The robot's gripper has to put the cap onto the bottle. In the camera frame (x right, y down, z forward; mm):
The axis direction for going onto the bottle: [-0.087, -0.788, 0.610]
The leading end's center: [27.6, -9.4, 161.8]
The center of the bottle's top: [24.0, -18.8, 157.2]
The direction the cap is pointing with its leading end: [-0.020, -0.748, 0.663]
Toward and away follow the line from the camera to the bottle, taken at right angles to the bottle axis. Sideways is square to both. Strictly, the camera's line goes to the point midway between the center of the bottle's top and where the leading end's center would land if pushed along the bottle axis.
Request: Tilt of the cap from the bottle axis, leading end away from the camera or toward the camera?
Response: away

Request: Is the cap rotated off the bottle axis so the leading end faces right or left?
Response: right

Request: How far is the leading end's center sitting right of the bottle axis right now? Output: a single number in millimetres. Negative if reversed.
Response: 0.3

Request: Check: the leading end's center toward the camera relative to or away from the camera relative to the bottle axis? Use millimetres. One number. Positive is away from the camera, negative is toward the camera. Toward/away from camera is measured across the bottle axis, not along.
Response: 9.9
